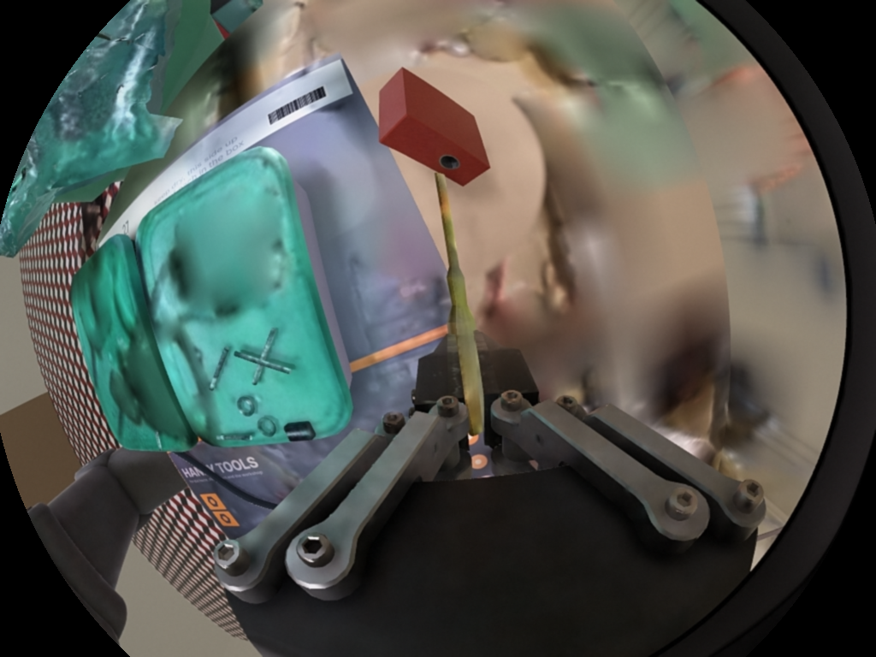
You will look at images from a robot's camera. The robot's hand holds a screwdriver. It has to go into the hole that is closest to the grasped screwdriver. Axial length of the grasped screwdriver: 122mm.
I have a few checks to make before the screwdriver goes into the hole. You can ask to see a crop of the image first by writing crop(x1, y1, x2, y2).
crop(380, 140, 480, 240)
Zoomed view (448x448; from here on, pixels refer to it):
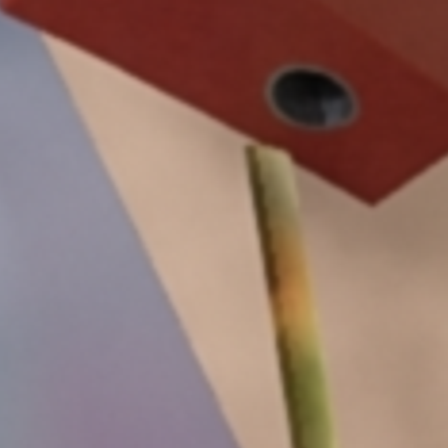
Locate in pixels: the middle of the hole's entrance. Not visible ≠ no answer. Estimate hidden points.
[311, 99]
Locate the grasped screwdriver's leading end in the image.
[266, 151]
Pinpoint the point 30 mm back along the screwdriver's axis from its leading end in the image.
[305, 409]
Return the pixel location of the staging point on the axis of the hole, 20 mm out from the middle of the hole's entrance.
[339, 239]
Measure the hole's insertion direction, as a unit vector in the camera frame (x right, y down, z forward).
[-0.11, -0.96, 0.26]
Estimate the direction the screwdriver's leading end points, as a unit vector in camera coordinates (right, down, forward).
[-0.13, -0.99, -0.01]
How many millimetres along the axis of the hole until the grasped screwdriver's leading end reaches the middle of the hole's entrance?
2.5 mm
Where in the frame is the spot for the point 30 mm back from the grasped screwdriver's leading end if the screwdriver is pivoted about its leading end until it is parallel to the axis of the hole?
[302, 375]
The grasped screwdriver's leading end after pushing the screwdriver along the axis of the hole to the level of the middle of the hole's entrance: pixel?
[264, 135]
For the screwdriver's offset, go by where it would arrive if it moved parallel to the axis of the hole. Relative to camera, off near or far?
Far
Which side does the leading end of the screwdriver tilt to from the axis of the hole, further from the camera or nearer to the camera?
nearer
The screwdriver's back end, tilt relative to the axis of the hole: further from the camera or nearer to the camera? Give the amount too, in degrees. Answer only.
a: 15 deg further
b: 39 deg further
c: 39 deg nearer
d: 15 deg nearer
a
